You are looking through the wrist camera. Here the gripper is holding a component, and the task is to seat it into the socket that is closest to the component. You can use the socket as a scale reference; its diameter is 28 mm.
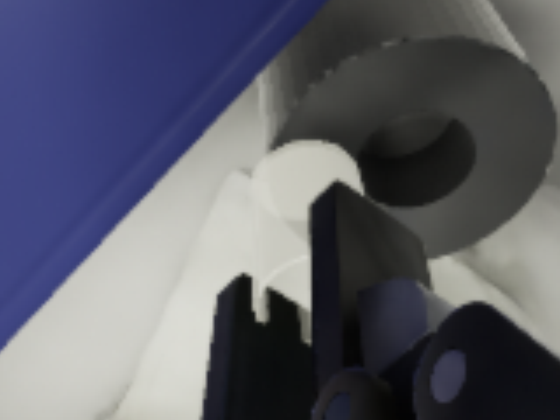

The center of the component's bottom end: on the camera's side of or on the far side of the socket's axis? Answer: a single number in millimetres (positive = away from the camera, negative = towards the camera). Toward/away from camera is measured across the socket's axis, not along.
-10.6
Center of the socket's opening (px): (416, 161)
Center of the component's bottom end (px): (304, 180)
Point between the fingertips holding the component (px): (322, 265)
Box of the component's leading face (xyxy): [250, 137, 357, 219]
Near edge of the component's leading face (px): (291, 140)
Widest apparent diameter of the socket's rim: 124 px
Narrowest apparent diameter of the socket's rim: 92 px
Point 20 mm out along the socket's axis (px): (441, 230)
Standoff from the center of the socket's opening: 7.4 mm
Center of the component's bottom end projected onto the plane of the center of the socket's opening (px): (300, 155)
